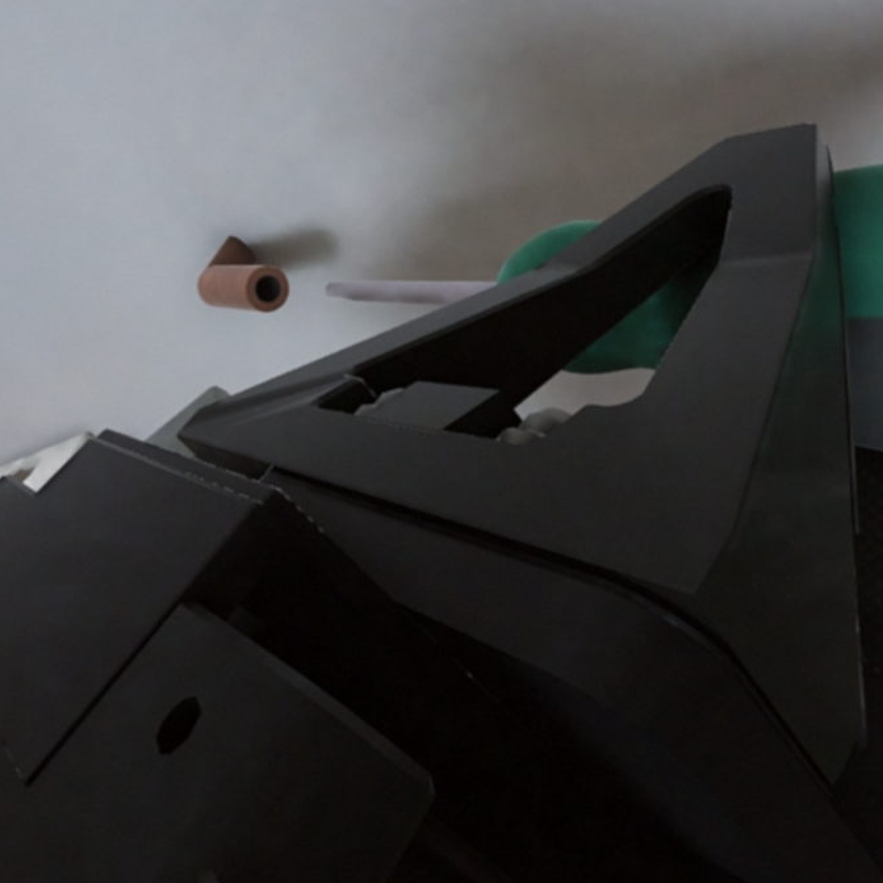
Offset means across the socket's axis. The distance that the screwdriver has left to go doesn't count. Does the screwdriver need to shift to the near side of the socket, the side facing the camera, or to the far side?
far
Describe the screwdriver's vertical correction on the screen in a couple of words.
Move it down
